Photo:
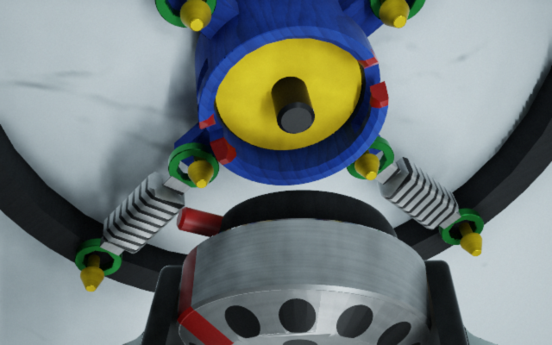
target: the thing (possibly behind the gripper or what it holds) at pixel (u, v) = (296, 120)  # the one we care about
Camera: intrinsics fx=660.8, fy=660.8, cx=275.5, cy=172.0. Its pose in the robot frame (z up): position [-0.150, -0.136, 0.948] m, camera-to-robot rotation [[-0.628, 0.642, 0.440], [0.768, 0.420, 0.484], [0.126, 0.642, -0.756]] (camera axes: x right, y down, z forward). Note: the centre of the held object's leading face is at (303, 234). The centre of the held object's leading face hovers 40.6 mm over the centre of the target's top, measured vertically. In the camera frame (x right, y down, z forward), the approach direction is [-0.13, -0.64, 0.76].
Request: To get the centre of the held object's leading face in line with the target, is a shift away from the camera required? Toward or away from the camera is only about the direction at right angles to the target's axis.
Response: No
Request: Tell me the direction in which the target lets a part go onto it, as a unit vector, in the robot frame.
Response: [0.00, 0.00, -1.00]
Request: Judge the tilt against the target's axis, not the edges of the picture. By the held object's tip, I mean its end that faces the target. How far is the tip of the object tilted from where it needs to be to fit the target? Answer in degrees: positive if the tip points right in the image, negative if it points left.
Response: +11.6°
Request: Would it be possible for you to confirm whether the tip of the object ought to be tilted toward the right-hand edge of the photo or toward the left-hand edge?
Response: It ought to be tilted toward the left-hand edge.
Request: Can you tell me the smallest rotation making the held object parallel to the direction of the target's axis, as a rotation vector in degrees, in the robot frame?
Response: [4, -18, 0]
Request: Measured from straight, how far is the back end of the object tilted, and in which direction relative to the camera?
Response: 14.3°, away from the camera
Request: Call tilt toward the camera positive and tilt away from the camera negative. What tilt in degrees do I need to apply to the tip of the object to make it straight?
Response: -14.3°
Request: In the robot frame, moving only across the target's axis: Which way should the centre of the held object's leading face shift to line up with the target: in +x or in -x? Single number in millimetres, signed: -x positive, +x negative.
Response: 9
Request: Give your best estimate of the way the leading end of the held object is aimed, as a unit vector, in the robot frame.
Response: [-0.31, -0.06, -0.95]
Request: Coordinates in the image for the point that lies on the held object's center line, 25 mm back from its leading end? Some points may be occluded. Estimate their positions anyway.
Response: (303, 322)
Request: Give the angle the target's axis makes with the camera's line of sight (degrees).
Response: 36.8°
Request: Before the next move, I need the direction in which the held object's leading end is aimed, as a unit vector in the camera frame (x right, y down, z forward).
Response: [0.03, -0.83, 0.55]
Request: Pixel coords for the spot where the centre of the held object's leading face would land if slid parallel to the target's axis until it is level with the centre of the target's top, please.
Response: (283, 143)
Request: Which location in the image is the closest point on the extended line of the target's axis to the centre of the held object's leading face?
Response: (319, 209)
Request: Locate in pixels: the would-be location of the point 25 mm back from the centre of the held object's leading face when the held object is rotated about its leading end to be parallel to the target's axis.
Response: (319, 307)
